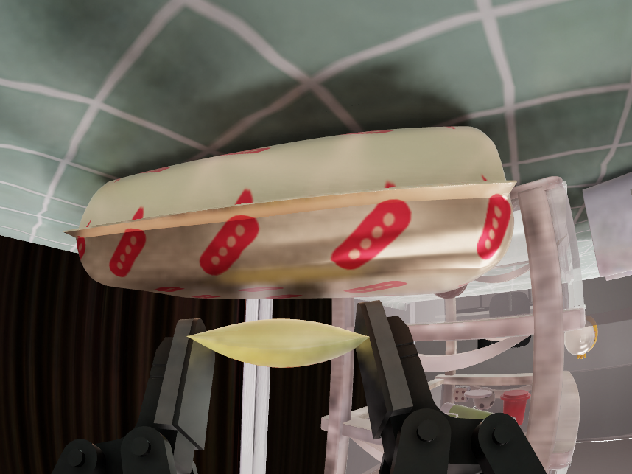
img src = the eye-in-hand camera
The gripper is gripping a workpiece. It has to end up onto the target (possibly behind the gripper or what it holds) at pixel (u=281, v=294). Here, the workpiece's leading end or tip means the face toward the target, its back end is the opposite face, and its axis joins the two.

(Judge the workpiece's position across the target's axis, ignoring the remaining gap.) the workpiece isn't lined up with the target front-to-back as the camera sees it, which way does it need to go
back, away from the camera
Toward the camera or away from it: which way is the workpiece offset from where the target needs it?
Toward
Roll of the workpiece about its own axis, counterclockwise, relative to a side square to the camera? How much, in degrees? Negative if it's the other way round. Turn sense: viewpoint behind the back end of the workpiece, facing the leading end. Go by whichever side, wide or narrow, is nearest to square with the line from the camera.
6
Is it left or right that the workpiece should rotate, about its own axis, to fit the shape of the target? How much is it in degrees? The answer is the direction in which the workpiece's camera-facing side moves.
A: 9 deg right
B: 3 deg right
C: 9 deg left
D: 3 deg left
C
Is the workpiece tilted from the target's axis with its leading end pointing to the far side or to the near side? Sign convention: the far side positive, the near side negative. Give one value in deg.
8
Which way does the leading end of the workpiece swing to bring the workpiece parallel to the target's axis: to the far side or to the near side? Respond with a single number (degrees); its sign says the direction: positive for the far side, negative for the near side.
-8
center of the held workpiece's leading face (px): (281, 320)
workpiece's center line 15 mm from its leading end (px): (280, 367)
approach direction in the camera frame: [0.03, -0.97, 0.24]
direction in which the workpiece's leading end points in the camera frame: [0.04, -0.93, 0.37]
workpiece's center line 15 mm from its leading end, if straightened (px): (280, 367)
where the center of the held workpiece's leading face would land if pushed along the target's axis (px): (282, 288)
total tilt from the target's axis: 8 deg
